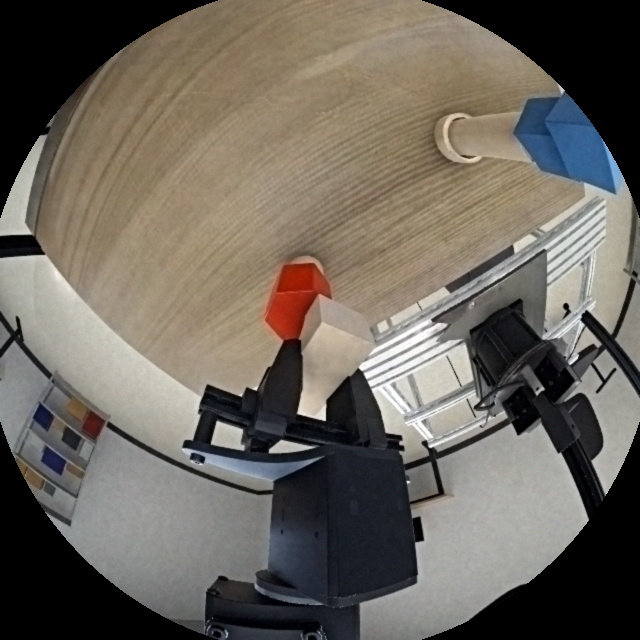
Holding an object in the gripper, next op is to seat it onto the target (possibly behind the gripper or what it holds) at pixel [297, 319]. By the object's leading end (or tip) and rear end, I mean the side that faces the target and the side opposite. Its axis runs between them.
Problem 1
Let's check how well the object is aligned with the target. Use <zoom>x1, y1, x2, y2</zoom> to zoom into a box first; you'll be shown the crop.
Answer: <zoom>240, 240, 400, 400</zoom>
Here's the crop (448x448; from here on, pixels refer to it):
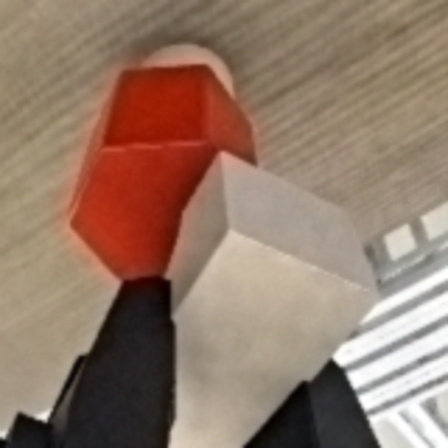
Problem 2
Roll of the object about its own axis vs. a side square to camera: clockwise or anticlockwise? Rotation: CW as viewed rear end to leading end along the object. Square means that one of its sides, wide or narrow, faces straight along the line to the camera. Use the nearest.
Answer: clockwise
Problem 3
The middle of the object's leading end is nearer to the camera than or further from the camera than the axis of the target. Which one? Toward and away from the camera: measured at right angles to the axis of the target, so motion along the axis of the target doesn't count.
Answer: further
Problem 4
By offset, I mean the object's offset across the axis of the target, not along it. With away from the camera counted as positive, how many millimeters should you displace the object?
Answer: -10.1 mm
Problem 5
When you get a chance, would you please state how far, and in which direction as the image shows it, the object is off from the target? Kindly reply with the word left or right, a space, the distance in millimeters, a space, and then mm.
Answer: right 11.2 mm
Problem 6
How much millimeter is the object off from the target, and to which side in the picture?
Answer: 11.2 mm to the right
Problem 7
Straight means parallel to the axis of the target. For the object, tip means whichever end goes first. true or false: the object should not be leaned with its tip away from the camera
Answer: true
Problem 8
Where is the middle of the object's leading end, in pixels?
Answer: [210, 294]
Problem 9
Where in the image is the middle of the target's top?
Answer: [161, 221]
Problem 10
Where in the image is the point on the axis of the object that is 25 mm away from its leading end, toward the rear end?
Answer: [214, 377]
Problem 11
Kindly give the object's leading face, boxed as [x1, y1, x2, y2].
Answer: [93, 148, 348, 402]
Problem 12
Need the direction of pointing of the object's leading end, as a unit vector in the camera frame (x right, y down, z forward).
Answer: [-0.05, -0.54, 0.84]
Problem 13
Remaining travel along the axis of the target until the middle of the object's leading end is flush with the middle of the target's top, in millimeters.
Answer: 11.9 mm
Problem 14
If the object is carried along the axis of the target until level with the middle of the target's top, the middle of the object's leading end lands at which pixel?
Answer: [210, 258]
